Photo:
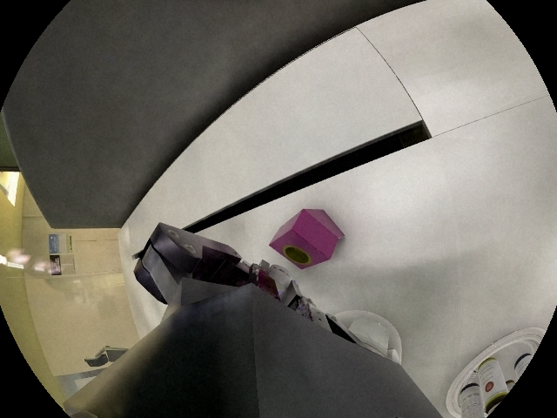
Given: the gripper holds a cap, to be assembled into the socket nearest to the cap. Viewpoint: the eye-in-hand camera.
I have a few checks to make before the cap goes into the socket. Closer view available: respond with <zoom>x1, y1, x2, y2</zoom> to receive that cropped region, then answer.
<zoom>230, 190, 330, 290</zoom>
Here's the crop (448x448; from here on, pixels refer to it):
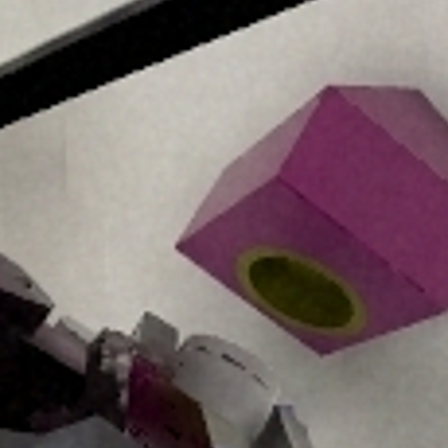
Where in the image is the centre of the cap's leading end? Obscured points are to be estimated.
(230, 366)
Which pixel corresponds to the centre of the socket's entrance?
(299, 293)
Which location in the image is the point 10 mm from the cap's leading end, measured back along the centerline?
(206, 408)
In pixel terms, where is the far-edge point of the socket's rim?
(287, 316)
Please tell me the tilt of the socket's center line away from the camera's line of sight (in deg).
62°
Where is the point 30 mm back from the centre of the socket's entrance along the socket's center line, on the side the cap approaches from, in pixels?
(232, 419)
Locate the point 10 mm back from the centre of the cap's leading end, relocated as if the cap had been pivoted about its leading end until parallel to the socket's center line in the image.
(206, 409)
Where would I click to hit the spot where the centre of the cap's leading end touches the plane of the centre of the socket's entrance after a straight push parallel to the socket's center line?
(276, 284)
